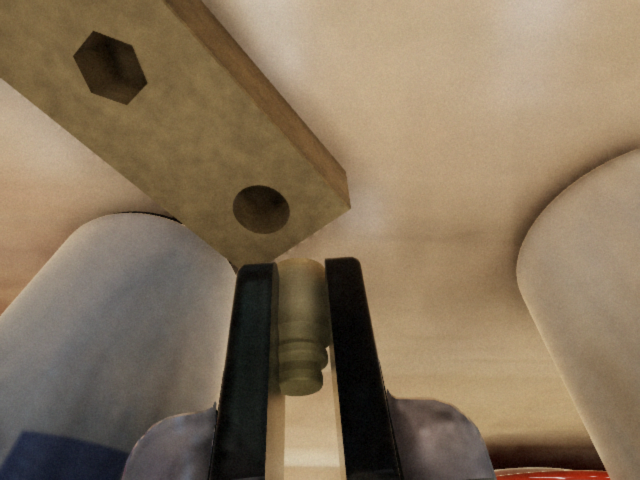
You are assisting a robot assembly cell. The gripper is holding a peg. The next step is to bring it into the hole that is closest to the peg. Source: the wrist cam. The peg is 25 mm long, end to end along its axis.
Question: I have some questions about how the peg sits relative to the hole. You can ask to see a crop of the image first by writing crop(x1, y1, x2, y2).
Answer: crop(170, 90, 520, 440)
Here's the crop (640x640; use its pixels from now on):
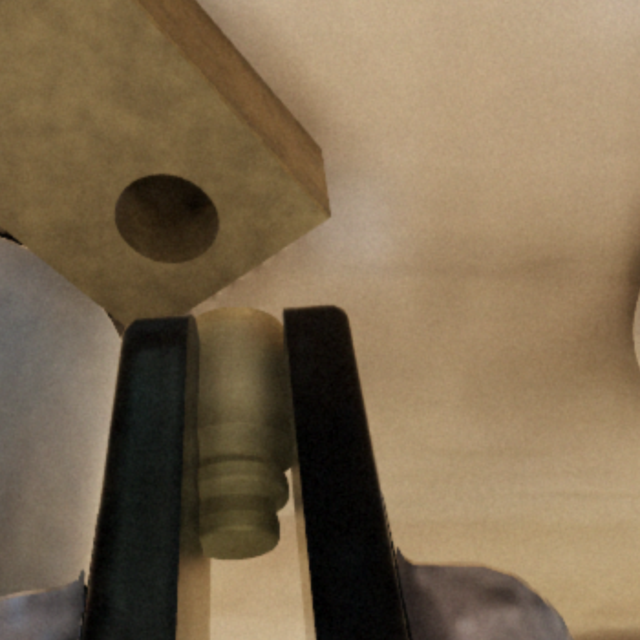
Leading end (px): [233, 338]
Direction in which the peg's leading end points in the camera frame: [-0.06, -0.75, 0.66]
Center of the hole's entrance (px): [167, 220]
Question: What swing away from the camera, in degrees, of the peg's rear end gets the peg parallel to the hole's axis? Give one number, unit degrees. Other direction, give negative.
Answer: -11
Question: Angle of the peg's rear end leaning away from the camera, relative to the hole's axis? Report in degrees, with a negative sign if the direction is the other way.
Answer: 11
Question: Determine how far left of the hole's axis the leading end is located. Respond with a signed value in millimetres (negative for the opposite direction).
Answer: -11
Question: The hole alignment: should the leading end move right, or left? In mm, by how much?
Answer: Left, 11 mm
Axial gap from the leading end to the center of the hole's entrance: 25 mm
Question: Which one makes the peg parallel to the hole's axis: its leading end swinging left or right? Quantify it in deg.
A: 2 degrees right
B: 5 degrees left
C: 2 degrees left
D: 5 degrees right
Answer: D
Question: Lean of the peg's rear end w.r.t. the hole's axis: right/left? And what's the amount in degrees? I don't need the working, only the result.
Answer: Right, 5 degrees
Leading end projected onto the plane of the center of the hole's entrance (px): [239, 223]
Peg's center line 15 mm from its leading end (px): [237, 453]
